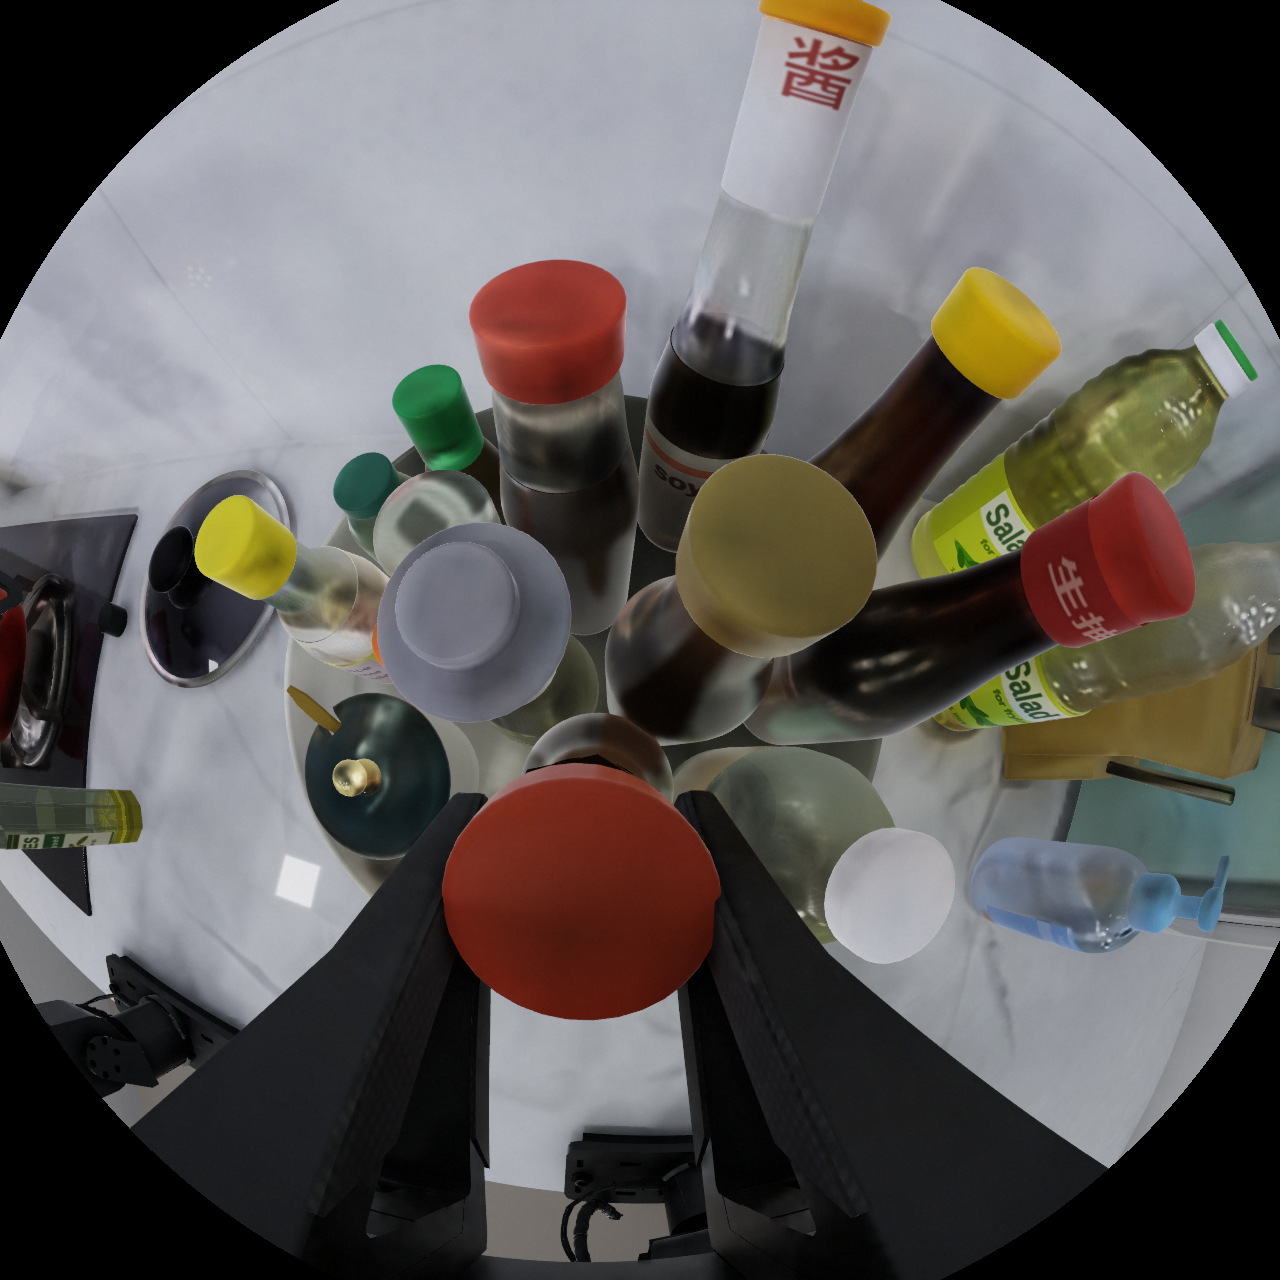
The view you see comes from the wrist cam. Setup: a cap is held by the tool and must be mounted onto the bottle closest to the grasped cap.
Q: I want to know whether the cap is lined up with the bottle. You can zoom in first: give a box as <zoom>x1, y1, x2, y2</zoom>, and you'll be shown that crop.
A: <zoom>360, 710, 760, 1110</zoom>
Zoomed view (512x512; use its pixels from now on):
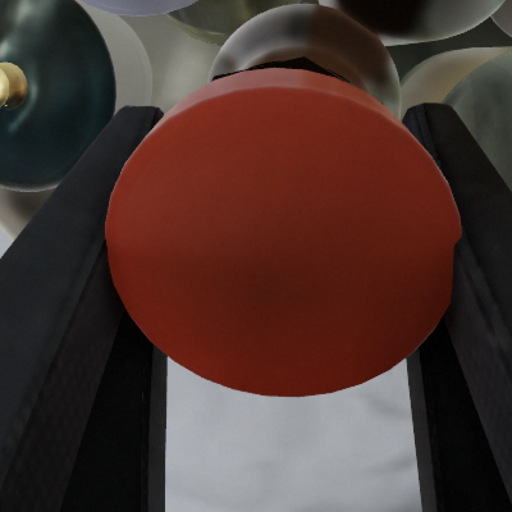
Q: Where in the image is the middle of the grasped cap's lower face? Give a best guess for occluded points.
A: [283, 207]
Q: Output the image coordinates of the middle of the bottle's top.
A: [285, 173]
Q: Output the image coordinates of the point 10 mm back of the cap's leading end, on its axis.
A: [285, 246]
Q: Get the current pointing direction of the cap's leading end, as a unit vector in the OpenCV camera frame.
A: [-0.13, 0.11, 0.99]
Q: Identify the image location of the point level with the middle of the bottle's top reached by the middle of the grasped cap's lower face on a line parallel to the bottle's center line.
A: [284, 202]
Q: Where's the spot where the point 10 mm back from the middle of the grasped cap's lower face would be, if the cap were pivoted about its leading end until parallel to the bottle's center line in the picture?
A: [277, 234]
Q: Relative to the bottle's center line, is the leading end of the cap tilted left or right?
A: Left
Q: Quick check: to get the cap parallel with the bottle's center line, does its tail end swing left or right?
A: Left
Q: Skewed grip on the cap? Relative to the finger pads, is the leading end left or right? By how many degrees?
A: 1 deg left
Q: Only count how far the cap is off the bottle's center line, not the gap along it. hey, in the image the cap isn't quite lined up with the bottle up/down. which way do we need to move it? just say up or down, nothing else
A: up
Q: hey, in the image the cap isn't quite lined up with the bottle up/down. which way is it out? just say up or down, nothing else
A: down
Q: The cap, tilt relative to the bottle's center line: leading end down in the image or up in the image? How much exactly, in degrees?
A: 7 deg up
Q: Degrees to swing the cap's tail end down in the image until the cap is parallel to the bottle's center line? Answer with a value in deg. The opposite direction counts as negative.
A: -7
